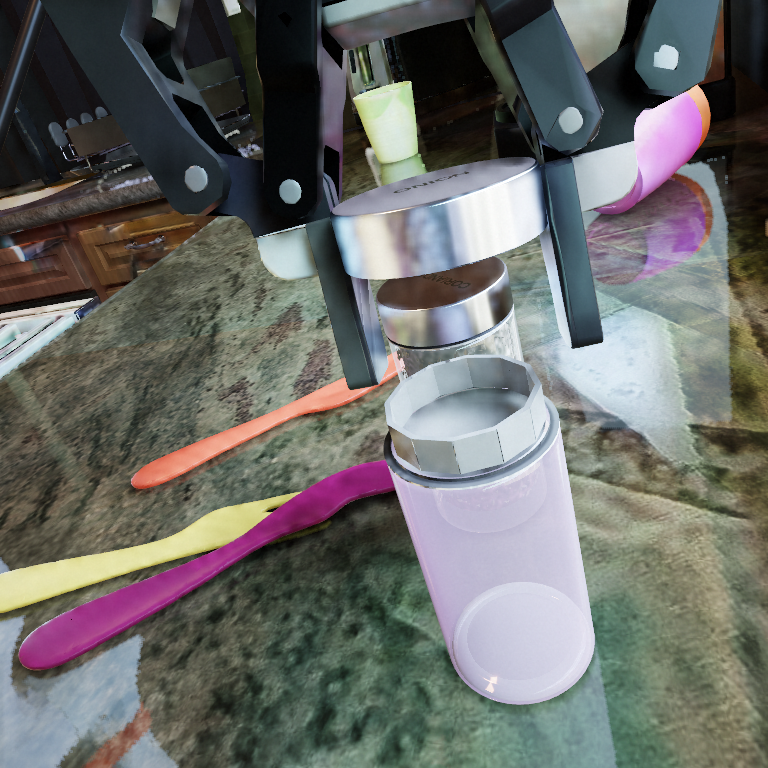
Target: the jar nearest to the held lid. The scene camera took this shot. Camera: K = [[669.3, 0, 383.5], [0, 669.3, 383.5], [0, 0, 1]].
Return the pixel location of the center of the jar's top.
[459, 393]
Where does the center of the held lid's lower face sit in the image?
[444, 244]
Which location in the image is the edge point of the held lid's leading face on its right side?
[546, 218]
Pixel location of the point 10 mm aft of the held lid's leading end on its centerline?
[433, 196]
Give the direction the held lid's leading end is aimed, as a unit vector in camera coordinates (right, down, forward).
[0.24, 0.89, 0.39]
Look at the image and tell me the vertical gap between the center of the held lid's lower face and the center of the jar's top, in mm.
36.2 mm
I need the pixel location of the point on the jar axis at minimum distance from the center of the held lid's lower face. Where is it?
[424, 250]
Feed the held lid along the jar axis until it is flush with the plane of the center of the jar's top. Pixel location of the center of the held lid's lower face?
[477, 387]
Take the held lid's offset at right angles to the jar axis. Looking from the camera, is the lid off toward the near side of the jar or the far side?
Far side
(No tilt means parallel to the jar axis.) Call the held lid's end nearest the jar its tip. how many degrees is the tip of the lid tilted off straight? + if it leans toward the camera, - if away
+6°
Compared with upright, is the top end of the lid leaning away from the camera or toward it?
away
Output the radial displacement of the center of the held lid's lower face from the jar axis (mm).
4.4 mm
